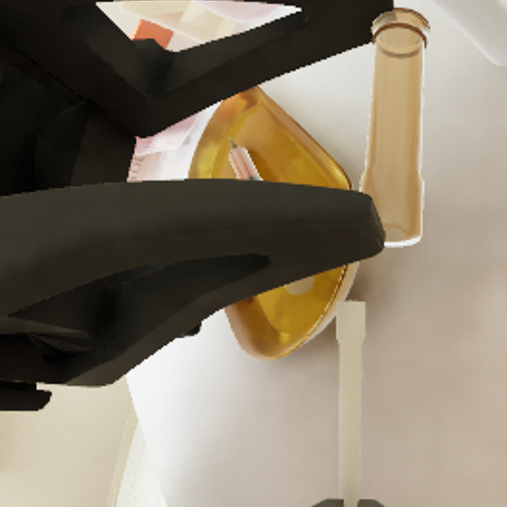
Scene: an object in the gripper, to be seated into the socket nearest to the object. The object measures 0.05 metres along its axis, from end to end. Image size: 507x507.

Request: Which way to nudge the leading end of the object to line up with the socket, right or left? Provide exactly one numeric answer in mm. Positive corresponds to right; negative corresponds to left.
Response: 5.0
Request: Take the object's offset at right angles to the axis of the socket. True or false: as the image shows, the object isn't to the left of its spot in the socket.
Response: False
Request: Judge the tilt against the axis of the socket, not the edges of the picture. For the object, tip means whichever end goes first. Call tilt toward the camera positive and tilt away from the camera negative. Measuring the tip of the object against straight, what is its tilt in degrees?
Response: +10°
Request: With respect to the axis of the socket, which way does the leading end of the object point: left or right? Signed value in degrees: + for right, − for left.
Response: -1
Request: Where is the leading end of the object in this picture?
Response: (350, 300)
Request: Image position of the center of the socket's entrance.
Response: (388, 234)
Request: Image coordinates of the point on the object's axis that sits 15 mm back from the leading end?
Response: (350, 407)
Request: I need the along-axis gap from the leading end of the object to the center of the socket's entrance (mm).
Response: 9.9
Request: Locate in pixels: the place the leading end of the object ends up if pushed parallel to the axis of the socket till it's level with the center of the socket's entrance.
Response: (352, 233)
